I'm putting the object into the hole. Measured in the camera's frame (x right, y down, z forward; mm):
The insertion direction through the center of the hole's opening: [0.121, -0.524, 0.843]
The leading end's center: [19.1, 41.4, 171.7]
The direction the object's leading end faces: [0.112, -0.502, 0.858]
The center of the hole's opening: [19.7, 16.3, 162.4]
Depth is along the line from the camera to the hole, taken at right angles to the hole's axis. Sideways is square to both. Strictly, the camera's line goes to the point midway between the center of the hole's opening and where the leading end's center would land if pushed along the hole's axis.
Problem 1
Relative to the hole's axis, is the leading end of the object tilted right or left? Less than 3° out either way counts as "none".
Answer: none
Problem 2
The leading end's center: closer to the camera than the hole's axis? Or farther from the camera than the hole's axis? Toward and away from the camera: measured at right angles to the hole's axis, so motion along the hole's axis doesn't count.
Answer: Farther
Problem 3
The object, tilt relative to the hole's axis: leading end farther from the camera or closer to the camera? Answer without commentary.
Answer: Farther
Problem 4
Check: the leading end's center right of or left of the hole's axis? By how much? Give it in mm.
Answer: 0.8 mm left
